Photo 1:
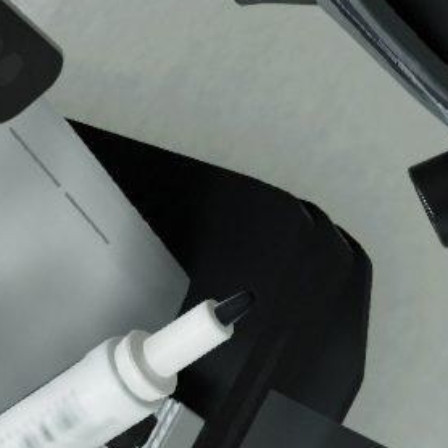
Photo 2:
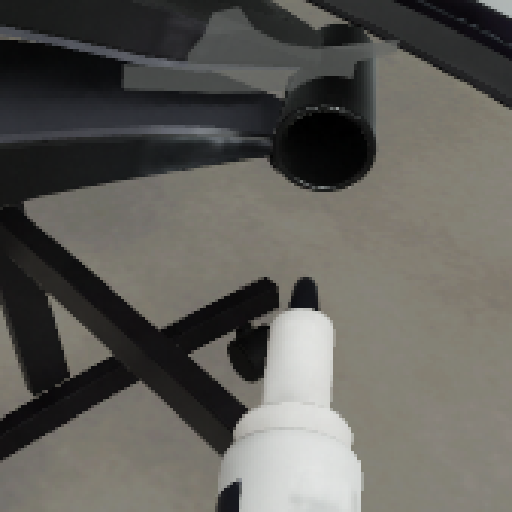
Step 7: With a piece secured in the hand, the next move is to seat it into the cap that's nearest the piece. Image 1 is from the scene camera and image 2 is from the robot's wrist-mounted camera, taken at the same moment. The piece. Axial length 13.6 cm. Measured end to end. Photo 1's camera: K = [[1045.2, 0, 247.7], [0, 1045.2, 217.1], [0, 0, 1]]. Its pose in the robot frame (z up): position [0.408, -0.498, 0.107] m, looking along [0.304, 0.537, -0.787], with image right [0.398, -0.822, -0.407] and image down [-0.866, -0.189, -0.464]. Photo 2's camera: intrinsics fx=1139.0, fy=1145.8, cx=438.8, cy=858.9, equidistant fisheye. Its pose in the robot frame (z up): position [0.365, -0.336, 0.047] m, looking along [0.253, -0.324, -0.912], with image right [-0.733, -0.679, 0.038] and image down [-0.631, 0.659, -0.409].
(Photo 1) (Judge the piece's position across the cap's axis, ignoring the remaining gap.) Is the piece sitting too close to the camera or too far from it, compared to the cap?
Too far
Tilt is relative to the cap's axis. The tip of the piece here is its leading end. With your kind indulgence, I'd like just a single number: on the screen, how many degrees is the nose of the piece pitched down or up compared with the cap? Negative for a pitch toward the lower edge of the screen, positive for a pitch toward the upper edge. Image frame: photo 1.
+8°
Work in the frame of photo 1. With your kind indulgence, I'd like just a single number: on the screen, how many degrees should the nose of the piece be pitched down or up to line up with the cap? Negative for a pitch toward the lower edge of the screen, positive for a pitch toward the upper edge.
-8°
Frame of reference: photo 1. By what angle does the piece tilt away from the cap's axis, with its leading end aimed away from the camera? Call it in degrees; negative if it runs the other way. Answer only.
-13
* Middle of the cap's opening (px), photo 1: (425, 209)
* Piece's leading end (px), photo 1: (255, 294)
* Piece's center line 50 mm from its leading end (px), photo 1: (40, 435)
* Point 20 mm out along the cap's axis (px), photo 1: (312, 261)
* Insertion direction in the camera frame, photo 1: [0.89, -0.43, -0.14]
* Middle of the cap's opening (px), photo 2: (323, 149)
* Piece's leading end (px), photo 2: (306, 279)
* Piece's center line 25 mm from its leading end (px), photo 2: (292, 452)
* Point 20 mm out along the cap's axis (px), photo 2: (312, 220)
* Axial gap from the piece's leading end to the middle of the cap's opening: 31.1 mm
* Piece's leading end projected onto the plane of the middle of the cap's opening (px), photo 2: (323, 159)
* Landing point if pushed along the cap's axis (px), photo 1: (427, 213)
